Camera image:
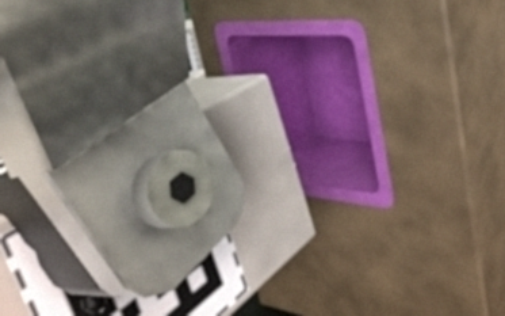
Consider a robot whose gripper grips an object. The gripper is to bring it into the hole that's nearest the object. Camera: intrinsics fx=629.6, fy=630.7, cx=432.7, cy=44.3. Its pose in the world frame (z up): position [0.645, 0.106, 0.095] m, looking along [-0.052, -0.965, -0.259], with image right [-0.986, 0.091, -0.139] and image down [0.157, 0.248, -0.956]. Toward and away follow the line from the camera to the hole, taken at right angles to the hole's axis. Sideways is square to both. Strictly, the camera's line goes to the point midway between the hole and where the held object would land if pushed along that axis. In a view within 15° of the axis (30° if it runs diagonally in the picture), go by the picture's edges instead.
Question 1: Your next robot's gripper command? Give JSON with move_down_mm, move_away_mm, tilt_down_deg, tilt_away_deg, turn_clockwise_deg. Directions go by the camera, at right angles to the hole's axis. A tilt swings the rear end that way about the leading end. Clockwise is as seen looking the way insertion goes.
{"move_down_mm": -0.2, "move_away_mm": -0.2, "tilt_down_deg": -2, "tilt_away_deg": 0, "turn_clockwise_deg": 5}
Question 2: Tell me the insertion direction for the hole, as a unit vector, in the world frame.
[-0.55, -0.83, 0.00]
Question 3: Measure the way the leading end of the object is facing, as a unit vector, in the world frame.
[-0.54, -0.84, 0.03]
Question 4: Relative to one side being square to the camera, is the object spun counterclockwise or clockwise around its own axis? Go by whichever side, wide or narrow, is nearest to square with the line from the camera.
Clockwise
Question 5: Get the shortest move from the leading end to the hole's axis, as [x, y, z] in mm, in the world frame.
[-0.1, 0.1, 0.2]
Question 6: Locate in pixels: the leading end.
(231, 154)
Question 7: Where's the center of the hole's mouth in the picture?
(300, 112)
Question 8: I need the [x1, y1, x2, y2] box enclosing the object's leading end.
[150, 72, 318, 234]
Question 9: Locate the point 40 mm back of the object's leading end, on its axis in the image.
(4, 303)
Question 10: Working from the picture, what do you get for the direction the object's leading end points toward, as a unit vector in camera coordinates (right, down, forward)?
[0.45, -0.32, 0.83]
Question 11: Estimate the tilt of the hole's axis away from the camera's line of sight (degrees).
46.7 degrees
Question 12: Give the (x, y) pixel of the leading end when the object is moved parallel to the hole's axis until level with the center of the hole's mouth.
(300, 113)
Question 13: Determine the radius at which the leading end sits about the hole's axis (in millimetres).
0.3 mm
